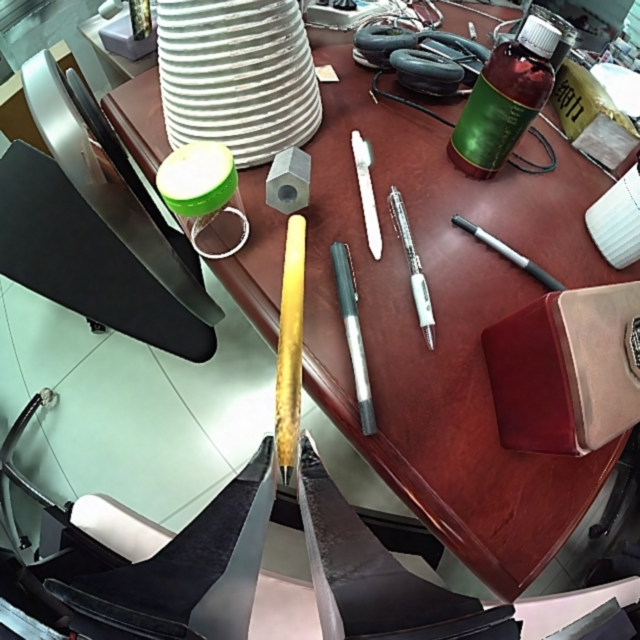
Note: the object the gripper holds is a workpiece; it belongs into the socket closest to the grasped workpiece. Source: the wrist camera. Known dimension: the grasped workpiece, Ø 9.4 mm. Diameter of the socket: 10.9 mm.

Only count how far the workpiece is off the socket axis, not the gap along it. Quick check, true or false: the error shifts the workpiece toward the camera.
False
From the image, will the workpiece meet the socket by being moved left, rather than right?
Yes
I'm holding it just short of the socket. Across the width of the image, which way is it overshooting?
To the right.
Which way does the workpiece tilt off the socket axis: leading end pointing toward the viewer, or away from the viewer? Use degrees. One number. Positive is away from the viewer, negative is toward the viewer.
-8
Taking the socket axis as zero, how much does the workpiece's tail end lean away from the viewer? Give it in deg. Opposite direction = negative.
8
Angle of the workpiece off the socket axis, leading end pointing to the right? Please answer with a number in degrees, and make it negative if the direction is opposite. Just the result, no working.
-1
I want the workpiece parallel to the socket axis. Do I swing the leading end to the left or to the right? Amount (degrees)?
Right, 1°
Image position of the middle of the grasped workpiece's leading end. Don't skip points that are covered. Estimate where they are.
(297, 221)
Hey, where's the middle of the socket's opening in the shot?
(287, 193)
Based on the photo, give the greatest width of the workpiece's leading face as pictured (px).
17 px
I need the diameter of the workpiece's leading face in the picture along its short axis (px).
13 px
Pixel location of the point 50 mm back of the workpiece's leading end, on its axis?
(293, 288)
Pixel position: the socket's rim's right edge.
(297, 195)
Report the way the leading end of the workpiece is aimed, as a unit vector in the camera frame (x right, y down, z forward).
[-0.01, -0.81, 0.58]
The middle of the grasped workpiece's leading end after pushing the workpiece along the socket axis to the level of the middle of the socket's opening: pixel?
(297, 217)
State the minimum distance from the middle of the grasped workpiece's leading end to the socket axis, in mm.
15.7 mm
